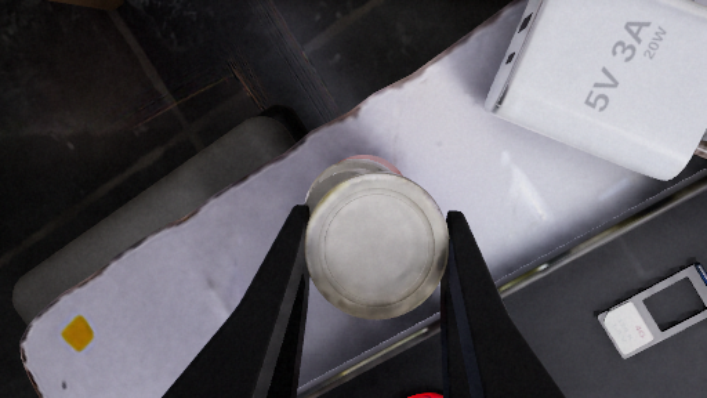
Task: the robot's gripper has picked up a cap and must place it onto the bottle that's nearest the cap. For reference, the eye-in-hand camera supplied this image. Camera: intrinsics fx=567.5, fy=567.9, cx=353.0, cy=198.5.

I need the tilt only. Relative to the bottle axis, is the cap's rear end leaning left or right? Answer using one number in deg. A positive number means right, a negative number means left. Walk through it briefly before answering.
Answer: Leading end at (376,239)
10 mm back along its center line: (375,247)
If it were straight, that would be at (372,250)
The difference has a component of 3.0 px right
At about 4.6 px/mm, that's 3.0 / 4.6 = 0.7 mm
Its rear end leans asin(0.7 / 10) = 4° that way, so its leading end points left
Answer: +4

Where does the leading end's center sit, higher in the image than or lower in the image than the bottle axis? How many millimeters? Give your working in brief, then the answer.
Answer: Leading end at (376,239), bottle at (350,222)
Gap along the axis ≈ 3.9 mm
Pushed straight on, it lands at (378,235)
Its miss has a component of 12.9 px down in the image
Scale that way ≈ 4.06 px/mm
Offset = 12.9 / 4.06 = 3.2 mm
Answer: 3.2 mm lower

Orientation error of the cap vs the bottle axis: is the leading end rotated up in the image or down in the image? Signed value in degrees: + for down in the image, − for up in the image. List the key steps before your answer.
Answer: Leading end at (376,239)
10 mm back along its center line: (375,247)
If it were straight, that would be at (372,250)
The difference has a component of 3.1 px up in the image
At about 4.48 px/mm, that's 3.1 / 4.48 = 0.7 mm
Its rear end leans asin(0.7 / 10) = 4° that way, so its leading end points down in the image
Answer: +4

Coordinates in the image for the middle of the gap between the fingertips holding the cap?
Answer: (377,220)

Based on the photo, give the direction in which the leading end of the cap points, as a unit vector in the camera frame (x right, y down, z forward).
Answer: [0.06, -0.10, 0.99]
